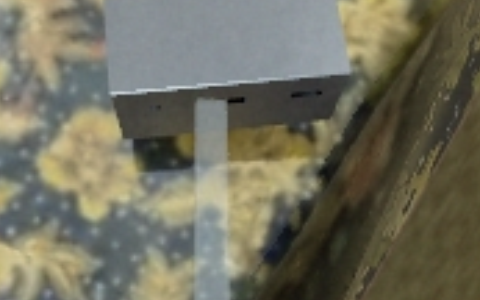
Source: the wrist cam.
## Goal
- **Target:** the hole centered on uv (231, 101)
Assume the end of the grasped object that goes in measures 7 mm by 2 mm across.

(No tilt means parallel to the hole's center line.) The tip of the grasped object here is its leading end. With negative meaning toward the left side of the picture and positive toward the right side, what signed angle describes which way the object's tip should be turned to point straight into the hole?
-5°
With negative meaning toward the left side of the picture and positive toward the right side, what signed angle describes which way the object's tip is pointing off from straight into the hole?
+5°
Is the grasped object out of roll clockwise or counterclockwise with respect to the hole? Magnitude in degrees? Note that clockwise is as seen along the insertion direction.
Can't tell exactly from this view: probably between 27 degrees clockwise and 15 degrees counterclockwise. I'd look again from closer, or from another side.
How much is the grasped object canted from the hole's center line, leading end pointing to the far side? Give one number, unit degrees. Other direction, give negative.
9
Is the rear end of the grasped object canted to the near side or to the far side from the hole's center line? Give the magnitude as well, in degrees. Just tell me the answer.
Near side, 9 degrees
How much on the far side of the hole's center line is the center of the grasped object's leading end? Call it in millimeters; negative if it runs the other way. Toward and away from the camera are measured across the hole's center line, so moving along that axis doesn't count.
-8
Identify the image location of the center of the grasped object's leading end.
(211, 100)
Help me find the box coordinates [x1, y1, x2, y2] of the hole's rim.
[214, 97, 247, 104]
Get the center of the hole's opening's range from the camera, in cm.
15.3 cm
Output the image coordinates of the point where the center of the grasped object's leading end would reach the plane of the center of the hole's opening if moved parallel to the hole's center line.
(209, 89)
